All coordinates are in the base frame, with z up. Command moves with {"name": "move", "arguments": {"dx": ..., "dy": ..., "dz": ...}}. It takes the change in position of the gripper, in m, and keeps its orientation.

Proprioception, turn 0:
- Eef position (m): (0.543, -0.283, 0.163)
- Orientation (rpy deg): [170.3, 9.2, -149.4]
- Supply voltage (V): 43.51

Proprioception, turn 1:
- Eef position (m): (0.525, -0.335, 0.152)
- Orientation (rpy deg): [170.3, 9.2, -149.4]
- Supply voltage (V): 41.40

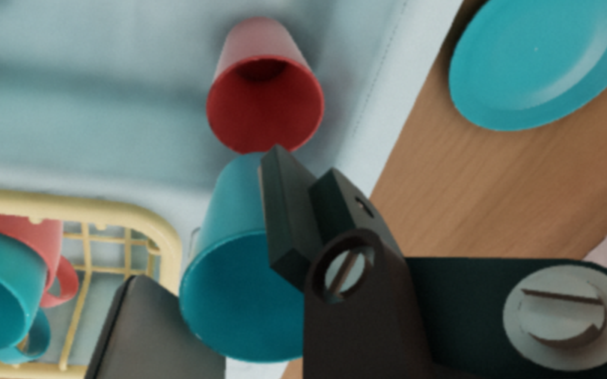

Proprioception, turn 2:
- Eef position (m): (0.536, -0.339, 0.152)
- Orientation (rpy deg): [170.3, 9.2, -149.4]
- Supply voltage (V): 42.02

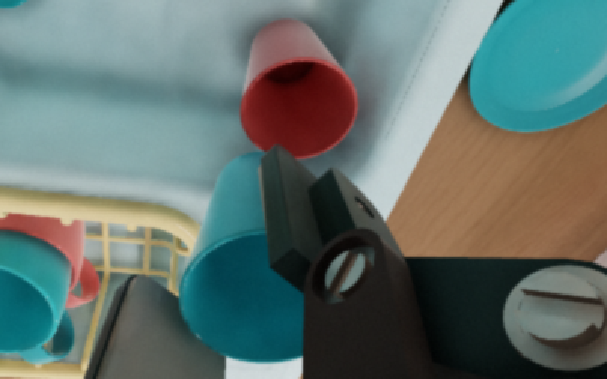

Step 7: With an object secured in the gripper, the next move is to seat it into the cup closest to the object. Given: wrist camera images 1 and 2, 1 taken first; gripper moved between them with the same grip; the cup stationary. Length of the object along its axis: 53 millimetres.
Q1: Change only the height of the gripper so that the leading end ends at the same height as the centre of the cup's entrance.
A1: {"name": "move", "arguments": {"dx": 0.000, "dy": 0.000, "dz": -0.018}}

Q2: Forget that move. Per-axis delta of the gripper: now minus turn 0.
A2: (-0.007, -0.056, -0.011)

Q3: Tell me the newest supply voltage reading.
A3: 42.02 V

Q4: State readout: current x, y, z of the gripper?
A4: (0.536, -0.339, 0.152)

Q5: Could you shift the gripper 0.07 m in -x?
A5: {"name": "move", "arguments": {"dx": -0.070, "dy": 0.000, "dz": 0.000}}
